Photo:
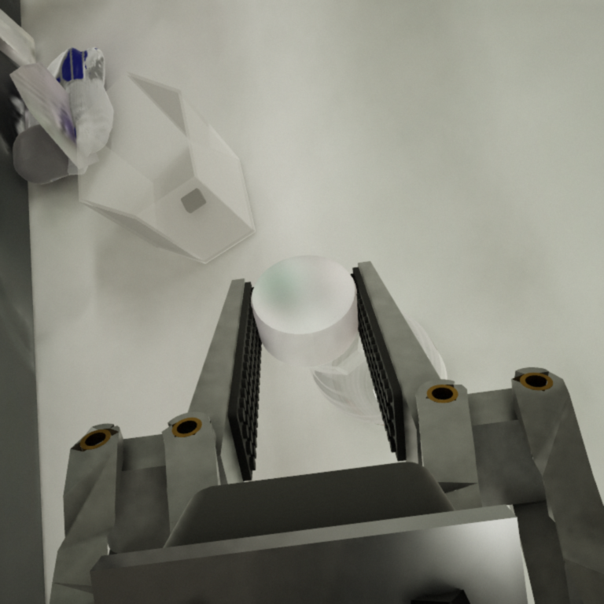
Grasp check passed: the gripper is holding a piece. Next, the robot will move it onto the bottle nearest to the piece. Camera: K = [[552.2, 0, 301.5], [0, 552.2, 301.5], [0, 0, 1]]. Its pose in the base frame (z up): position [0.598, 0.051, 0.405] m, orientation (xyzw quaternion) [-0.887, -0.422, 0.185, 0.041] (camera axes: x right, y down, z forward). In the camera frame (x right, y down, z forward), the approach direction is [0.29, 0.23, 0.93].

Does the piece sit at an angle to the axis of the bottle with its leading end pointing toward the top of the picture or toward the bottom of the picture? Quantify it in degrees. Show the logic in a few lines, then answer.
Leading end at (308, 327)
10 mm back along its center line: (305, 309)
If it were straight, that would be at (299, 322)
The difference has a component of 13.3 px toward the top of the picture
At about 3.05 px/mm, that's 13.3 / 3.05 = 4.4 mm
Its rear end leans asin(4.4 / 10) = 26° that way, so its leading end points toward the bottom of the picture
Answer: Down, 26°
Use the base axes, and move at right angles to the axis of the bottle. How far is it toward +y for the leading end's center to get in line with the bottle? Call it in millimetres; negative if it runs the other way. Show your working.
Move to the right ≈ 3.2 mm, along [0.60, 0.80, 0.00]
Move toward the bottom of the picture ≈ -0.2 mm, along [0.80, -0.60, 0.00]
y: 3.2 × 0.8 + -0.2 × -0.6 = 2.7 mm
Answer: 2.7
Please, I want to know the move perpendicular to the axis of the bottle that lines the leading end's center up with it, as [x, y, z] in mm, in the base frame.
[1.8, 2.6, 0.0]
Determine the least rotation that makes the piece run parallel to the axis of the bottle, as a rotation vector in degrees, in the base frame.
[23, 15, 0]
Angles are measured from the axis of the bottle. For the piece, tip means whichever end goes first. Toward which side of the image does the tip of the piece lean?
Left
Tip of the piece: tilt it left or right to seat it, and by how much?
Right by 9°
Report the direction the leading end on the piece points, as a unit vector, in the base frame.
[0.25, -0.39, -0.88]
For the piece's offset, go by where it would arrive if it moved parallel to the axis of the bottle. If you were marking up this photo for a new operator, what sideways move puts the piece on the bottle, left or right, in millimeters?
Right, 3.2 mm
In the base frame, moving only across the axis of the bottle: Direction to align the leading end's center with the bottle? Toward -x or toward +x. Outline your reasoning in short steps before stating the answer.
Move to the right ≈ 3.2 mm, along [0.60, 0.80, 0.00]
Move toward the bottom of the picture ≈ -0.2 mm, along [0.80, -0.60, 0.00]
x: 3.2 × 0.6 + -0.2 × 0.8 = 1.8 mm
Answer: +x
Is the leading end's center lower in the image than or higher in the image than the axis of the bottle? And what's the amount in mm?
Lower, 0.2 mm
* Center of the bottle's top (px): (326, 333)
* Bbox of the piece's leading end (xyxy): [260, 291, 357, 369]
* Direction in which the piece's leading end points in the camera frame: [0.10, 0.64, 0.76]
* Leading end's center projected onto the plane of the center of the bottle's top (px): (318, 334)
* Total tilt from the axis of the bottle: 28°
